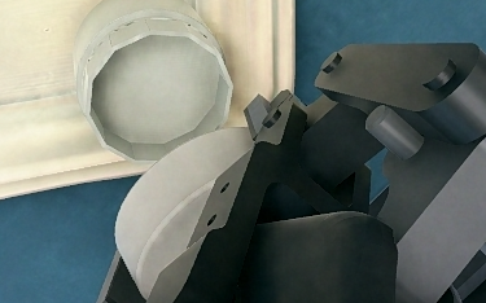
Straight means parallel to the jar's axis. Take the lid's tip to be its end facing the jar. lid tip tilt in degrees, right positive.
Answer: -11.1
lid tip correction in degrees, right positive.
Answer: 11.1
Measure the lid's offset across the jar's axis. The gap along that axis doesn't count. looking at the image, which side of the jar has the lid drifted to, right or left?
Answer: right
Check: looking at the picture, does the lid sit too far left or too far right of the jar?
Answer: Too far right
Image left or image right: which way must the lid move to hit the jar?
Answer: Image left
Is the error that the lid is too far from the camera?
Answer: Yes
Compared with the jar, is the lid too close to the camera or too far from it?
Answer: Too far
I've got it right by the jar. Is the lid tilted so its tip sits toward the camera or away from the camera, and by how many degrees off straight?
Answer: Tip toward the camera, 18.4°
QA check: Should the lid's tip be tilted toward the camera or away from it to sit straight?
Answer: The tip should be tilted 18.4° away from the camera.
